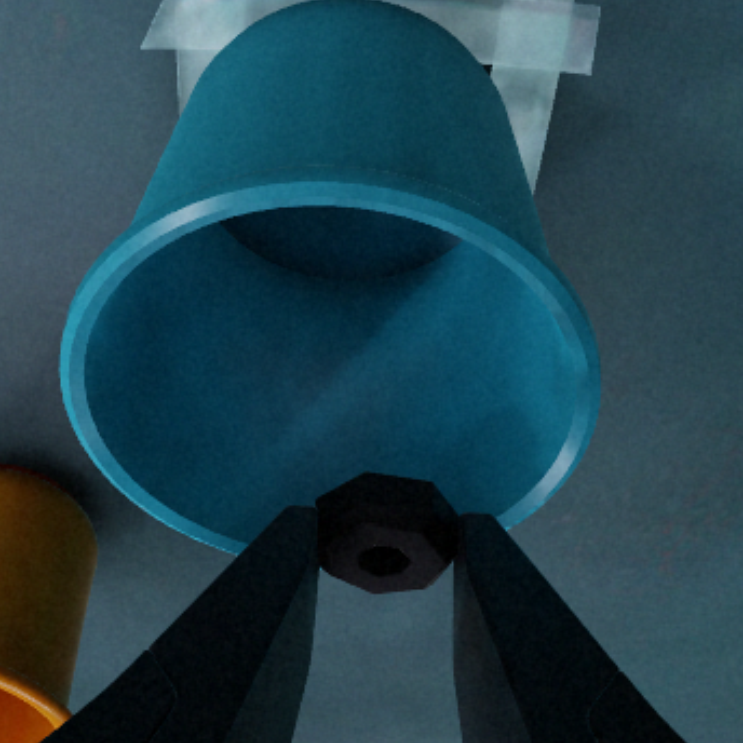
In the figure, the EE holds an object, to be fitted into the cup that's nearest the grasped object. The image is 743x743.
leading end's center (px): (387, 516)
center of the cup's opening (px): (327, 417)
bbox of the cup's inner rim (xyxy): [77, 205, 580, 564]
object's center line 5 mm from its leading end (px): (385, 548)
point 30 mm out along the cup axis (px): (311, 624)
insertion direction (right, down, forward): [0.08, -0.74, 0.66]
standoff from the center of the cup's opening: 8.4 mm
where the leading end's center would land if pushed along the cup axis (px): (388, 466)
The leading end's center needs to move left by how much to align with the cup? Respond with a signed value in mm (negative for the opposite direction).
8.1
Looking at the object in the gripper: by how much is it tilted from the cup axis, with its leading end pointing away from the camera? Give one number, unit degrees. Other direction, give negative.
-0.4
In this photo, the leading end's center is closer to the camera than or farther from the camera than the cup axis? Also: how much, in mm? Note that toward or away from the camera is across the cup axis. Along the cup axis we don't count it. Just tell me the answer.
8.6 mm farther
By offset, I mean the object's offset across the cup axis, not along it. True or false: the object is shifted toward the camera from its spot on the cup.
False
